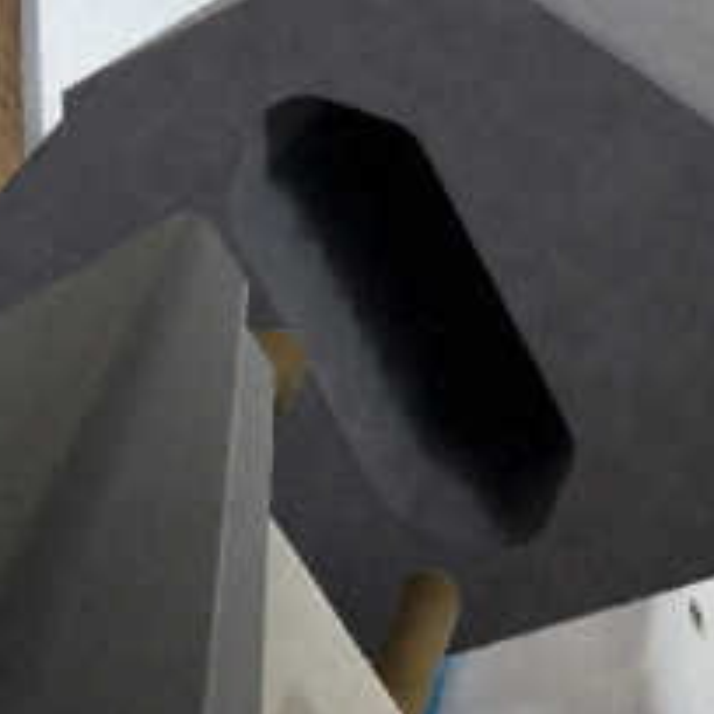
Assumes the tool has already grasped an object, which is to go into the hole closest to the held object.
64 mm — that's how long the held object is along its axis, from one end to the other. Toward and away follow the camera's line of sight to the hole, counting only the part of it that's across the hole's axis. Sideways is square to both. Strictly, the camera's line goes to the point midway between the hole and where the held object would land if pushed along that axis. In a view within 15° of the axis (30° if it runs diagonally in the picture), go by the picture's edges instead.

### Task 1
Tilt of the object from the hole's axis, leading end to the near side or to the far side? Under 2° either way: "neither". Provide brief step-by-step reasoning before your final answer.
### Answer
If it were straight, the object would be seen about 33° from end-on
It's seen about 38° from end-on
Its back end leans 38 - 33 = 5° to the far side, so its leading end points to the near side
Answer: near side
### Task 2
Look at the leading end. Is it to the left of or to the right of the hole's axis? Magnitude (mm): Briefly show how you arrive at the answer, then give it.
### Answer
Leading end at (361, 466), hole at (401, 331)
Gap along the axis ≈ 18.5 mm
Pushed straight in, it lands at (427, 344)
Its miss has a component of 29.3 px right
Scale that way ≈ 13.52 px/mm
Offset = 29.3 / 13.52 = 2.2 mm
Answer: right, 2.2 mm
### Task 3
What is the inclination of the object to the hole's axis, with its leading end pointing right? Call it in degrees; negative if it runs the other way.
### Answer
-3
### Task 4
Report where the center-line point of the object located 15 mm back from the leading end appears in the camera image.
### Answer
(289, 624)
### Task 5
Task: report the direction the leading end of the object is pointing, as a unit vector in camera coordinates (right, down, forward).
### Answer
[0.25, -0.42, 0.87]
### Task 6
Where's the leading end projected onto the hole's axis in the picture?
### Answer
(330, 450)
